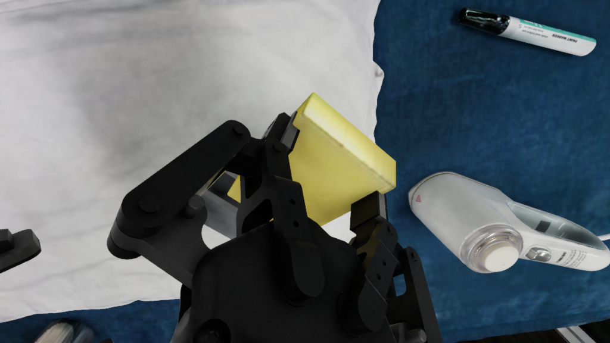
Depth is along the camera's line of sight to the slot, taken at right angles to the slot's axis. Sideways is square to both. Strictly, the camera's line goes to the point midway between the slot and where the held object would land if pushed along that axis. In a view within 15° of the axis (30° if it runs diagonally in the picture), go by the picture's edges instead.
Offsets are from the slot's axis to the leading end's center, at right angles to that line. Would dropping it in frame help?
No
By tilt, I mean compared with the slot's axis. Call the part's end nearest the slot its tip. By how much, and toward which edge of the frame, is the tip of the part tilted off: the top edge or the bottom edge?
2° toward the bottom edge
